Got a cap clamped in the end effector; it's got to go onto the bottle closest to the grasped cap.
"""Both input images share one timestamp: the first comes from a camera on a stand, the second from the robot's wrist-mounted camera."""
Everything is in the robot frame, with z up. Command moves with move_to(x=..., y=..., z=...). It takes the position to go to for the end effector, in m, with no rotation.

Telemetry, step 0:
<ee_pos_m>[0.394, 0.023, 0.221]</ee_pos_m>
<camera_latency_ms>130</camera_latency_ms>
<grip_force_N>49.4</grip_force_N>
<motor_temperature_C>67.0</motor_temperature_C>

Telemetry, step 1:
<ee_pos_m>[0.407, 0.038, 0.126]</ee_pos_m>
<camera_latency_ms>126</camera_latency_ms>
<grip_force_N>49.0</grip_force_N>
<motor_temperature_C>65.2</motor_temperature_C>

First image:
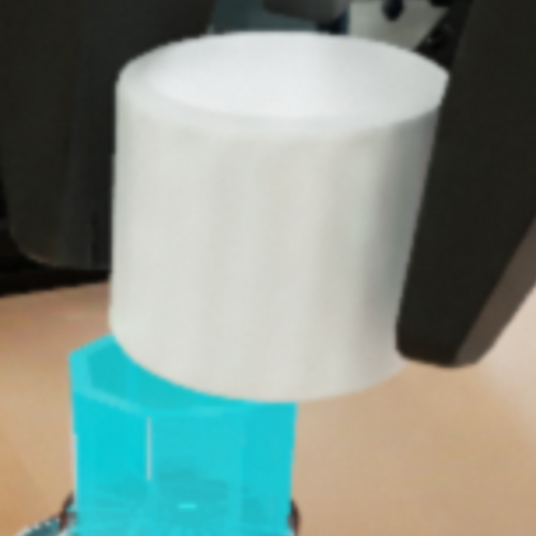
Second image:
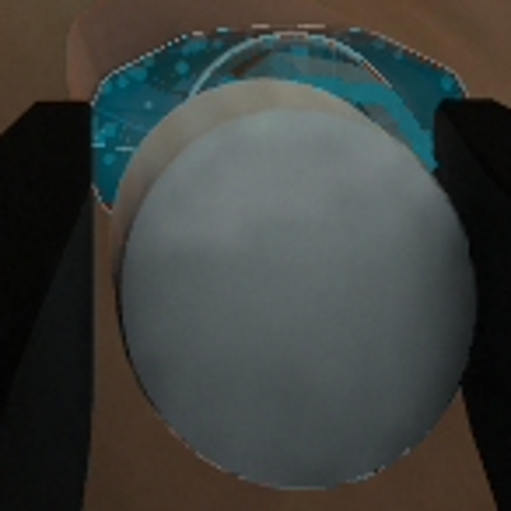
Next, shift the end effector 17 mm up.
move_to(x=0.407, y=0.038, z=0.143)

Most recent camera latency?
126 ms
